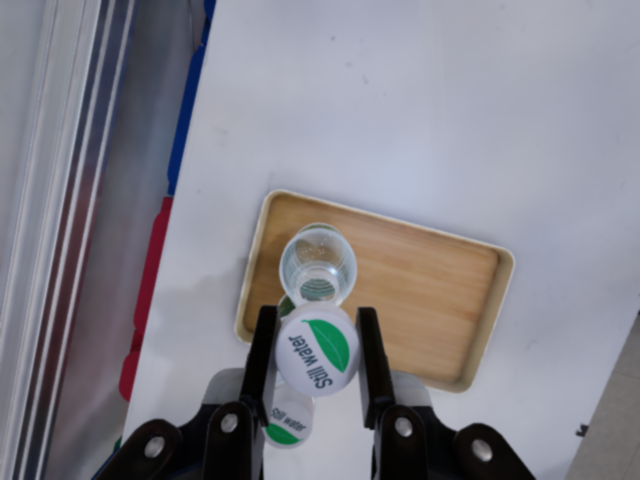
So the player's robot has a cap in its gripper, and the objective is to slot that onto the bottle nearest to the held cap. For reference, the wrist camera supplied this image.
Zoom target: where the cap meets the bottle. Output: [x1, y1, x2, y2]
[220, 220, 400, 400]
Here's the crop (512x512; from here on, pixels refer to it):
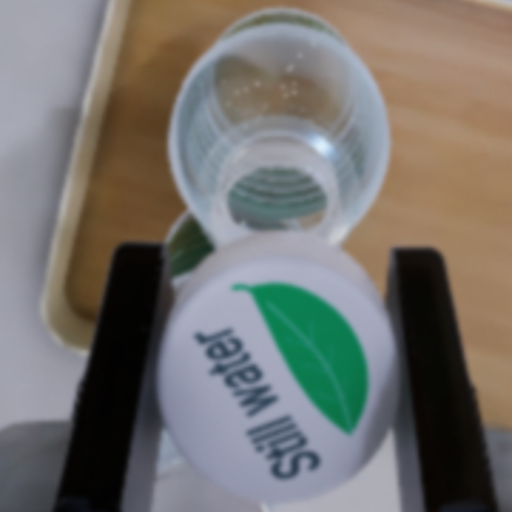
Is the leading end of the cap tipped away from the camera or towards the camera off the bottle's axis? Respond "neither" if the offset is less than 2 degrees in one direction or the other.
Away
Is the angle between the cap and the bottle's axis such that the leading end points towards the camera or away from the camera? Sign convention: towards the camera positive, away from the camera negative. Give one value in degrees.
-9
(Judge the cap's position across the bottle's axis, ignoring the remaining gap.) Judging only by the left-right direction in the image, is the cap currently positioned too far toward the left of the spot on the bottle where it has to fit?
No
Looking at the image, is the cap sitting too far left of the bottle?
No
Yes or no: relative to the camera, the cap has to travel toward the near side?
Yes
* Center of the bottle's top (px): (276, 221)
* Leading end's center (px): (279, 342)
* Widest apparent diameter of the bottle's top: 133 px
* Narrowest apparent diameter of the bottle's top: 127 px
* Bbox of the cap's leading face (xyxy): [168, 230, 390, 455]
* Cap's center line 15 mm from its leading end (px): (278, 379)
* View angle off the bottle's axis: 19 degrees
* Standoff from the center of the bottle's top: 36.8 mm
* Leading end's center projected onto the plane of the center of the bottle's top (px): (280, 251)
